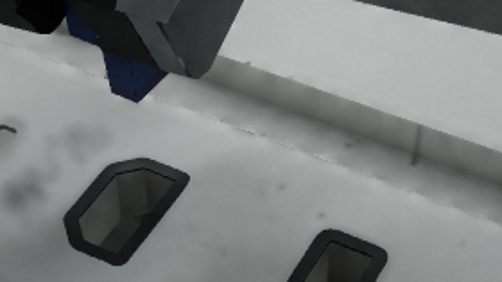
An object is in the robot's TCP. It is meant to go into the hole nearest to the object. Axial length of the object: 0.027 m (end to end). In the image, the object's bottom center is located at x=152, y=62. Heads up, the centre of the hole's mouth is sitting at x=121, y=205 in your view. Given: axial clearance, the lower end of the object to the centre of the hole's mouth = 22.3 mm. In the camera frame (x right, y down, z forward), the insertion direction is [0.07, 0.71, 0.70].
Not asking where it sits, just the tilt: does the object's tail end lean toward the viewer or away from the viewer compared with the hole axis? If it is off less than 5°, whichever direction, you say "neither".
neither
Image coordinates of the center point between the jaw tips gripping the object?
x=109, y=10
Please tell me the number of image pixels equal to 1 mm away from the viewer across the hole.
4.5
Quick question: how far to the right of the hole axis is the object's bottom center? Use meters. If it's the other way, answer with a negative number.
0.007
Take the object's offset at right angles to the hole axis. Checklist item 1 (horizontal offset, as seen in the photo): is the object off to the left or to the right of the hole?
Right
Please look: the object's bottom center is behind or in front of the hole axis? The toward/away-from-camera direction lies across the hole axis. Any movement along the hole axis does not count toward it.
behind
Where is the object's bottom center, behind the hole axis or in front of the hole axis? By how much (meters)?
0.009 m behind
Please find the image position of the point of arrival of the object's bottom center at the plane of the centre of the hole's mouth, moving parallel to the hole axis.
x=159, y=161
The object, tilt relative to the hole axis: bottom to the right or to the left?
right
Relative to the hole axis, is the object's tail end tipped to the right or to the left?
left
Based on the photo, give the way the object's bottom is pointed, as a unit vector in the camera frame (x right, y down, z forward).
[0.15, 0.72, 0.68]
